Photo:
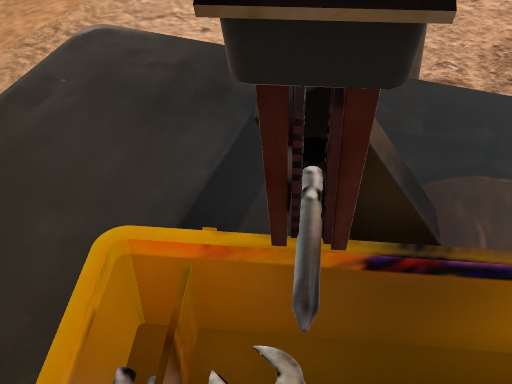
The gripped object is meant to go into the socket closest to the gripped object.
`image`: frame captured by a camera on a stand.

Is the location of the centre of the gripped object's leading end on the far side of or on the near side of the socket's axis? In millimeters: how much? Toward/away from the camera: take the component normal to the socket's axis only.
4 mm to the far side
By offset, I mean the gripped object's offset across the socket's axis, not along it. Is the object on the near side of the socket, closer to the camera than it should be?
No
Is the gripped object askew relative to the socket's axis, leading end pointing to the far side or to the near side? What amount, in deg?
0°
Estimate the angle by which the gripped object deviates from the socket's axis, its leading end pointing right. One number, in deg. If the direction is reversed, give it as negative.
0
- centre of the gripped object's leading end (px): (312, 173)
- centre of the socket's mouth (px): (313, 150)
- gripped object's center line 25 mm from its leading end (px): (309, 237)
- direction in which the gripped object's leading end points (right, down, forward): [0.10, -0.68, 0.72]
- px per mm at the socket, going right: 3.5
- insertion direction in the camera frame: [0.10, -0.68, 0.73]
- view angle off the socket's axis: 39°
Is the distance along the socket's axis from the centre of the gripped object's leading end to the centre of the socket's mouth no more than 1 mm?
no
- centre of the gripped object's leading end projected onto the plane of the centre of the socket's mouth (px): (313, 161)
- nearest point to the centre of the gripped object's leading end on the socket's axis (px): (313, 162)
